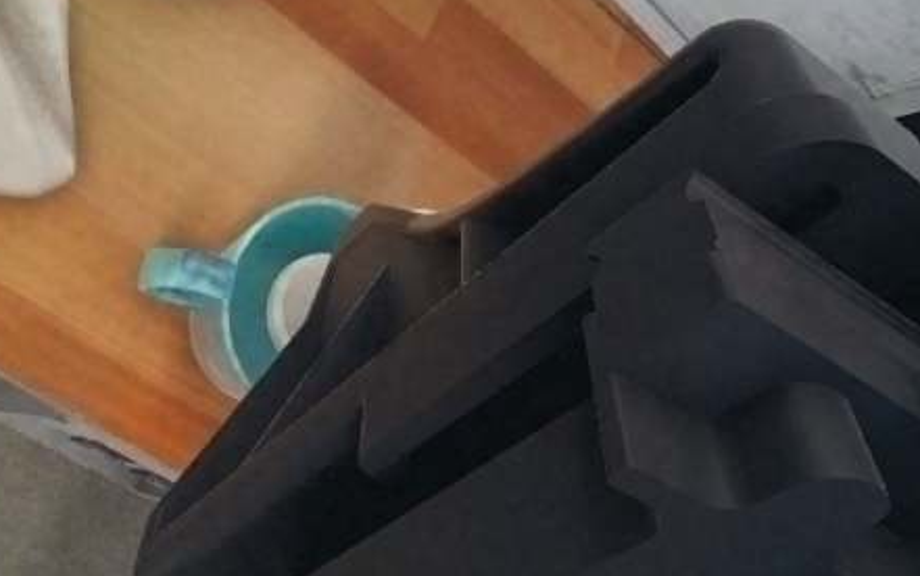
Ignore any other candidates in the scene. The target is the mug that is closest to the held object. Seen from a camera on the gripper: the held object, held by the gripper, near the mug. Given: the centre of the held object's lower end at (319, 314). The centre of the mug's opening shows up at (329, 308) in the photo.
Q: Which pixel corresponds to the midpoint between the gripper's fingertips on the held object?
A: (418, 250)
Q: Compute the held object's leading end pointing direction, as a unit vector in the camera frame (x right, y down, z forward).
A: [-0.49, 0.33, 0.80]
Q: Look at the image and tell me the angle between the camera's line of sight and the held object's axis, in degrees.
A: 27°
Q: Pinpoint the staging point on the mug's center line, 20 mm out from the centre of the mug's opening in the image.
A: (370, 301)
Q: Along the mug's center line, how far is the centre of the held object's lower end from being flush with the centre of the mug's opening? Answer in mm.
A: 3.5 mm
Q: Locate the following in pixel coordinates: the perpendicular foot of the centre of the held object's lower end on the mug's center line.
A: (336, 307)
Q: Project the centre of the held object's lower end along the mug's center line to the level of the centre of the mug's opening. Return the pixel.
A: (312, 315)
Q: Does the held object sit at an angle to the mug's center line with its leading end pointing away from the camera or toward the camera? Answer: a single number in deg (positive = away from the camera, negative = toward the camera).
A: +2
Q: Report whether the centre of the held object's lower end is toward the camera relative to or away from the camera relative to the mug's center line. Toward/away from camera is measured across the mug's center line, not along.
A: toward
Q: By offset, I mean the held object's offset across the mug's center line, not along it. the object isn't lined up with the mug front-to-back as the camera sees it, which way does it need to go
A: back, away from the camera
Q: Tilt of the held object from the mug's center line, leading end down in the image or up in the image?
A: down
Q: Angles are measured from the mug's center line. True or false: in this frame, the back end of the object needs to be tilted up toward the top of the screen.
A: False
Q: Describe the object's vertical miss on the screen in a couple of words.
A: Too far down
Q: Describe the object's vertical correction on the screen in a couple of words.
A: Move it up
